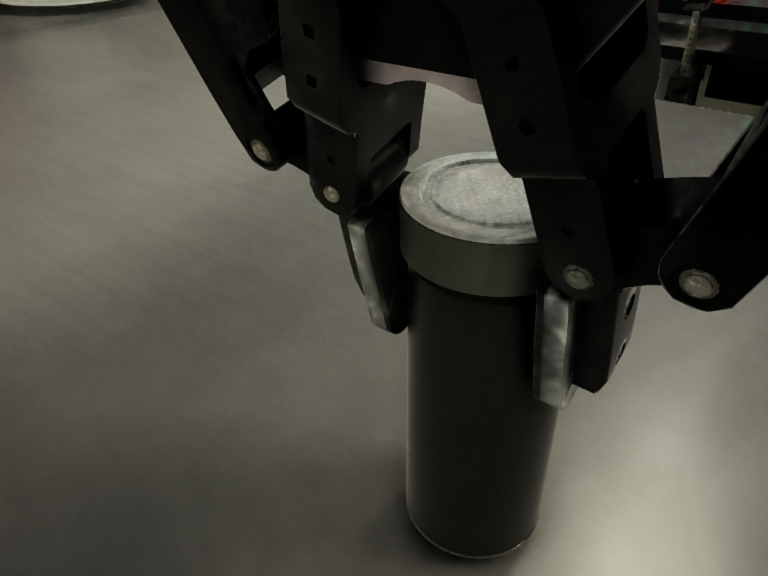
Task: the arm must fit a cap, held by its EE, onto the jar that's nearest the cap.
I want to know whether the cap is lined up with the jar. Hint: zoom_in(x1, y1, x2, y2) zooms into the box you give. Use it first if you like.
zoom_in(330, 50, 720, 440)
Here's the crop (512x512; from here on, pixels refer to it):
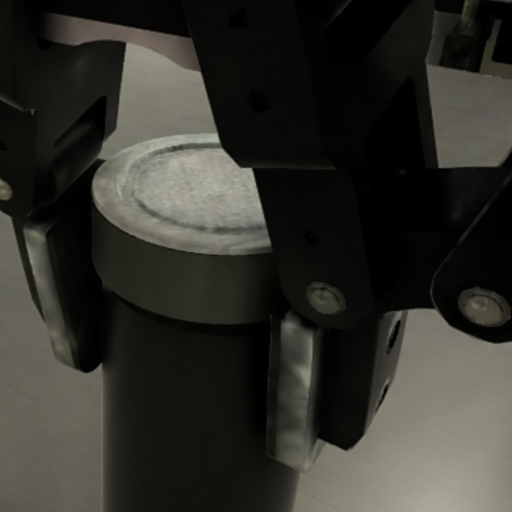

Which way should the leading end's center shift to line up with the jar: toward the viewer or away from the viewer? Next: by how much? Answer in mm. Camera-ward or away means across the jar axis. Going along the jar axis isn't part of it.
away, 3 mm

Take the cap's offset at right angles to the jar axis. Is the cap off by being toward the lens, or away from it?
Toward the lens, 3 mm.

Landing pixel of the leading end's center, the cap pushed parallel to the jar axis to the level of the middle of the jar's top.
(210, 276)

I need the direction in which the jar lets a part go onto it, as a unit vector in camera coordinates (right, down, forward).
[0.02, 0.82, 0.57]

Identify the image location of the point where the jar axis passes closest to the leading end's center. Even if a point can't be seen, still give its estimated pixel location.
(220, 244)

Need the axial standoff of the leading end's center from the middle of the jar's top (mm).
5 mm

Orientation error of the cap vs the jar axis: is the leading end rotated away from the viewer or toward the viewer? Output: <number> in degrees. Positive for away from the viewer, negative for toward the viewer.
1

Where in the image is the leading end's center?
(212, 253)

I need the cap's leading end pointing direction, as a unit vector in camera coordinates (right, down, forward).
[0.02, 0.82, 0.57]

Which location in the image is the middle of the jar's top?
(218, 266)

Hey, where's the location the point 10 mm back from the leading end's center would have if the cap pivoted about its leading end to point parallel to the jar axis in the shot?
(217, 199)

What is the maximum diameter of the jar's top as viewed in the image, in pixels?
236 px

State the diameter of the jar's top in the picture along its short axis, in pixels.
122 px
